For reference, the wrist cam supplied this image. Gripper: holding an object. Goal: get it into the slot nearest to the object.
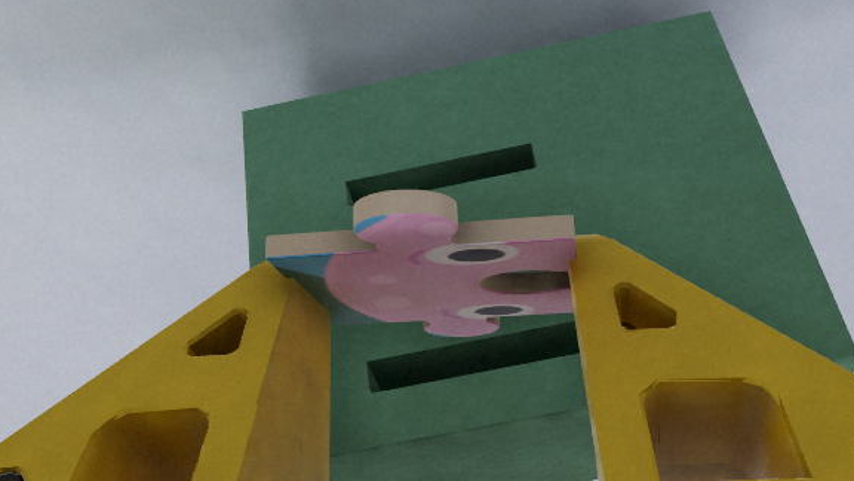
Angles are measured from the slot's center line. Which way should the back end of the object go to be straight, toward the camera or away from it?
Away from the camera, by 11°.
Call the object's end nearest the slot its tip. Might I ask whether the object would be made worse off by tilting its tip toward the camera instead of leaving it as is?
No
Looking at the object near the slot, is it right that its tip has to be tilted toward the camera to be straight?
Yes
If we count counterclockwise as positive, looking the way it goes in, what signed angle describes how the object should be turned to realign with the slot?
9°
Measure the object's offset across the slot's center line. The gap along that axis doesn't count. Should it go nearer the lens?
No
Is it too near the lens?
Yes
